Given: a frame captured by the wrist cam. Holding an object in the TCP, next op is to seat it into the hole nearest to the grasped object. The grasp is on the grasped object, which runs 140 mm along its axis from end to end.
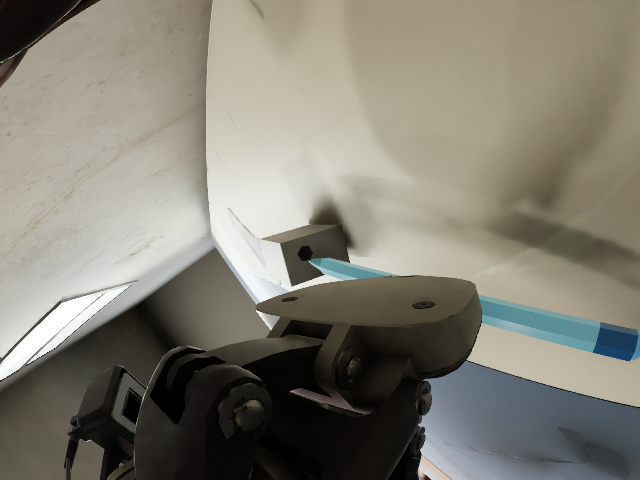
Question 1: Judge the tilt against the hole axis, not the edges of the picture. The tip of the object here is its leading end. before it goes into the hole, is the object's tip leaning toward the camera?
yes
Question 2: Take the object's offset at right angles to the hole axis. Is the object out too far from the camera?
No
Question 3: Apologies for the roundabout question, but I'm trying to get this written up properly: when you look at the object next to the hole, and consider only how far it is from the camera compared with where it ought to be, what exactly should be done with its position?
Move it farther from the camera
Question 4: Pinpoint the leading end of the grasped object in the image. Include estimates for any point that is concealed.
[308, 260]
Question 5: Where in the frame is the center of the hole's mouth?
[305, 253]
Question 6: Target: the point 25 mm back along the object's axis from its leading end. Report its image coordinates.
[340, 269]
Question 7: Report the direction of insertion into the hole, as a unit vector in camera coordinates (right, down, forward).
[-0.41, -0.05, 0.91]
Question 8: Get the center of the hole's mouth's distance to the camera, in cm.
15.8 cm
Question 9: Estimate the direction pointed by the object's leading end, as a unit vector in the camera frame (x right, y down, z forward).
[-0.59, -0.11, 0.80]
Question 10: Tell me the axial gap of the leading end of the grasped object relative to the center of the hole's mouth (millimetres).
11.4
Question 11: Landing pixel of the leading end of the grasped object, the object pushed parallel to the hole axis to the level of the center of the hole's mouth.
[300, 258]
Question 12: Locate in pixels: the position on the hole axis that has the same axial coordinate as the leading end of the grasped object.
[313, 255]
